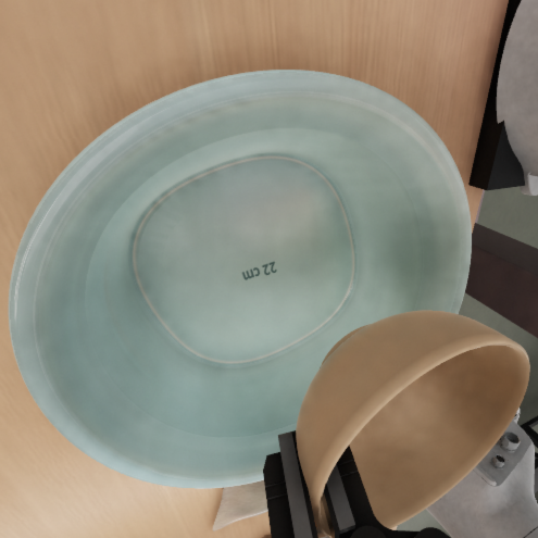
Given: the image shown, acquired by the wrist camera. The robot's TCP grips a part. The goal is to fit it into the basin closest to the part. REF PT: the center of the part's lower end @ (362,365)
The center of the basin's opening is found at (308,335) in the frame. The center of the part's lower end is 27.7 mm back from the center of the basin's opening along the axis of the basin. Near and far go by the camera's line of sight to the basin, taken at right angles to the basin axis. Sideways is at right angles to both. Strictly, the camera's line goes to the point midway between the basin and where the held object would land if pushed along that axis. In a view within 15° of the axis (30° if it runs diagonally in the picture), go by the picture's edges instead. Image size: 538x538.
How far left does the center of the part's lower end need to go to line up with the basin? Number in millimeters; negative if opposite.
11.9
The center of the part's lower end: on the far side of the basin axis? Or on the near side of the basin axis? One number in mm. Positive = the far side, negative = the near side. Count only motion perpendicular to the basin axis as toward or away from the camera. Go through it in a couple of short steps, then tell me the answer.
Leading end at (362,365), basin at (308,335)
Gap along the axis ≈ 27.7 mm
Pushed straight in, it lands at (336,334)
Its miss has a component of 16.9 px to the far side
Scale that way ≈ 1.37 px/mm
Offset = 16.9 / 1.37 = 12.3 mm
=> 12.3
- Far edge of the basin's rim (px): (377,418)
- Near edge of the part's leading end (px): (342,338)
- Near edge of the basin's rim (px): (140,137)
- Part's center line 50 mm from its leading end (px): (429,444)
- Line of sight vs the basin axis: 42°
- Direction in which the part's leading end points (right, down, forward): [-0.49, -0.51, 0.70]
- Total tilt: 1°
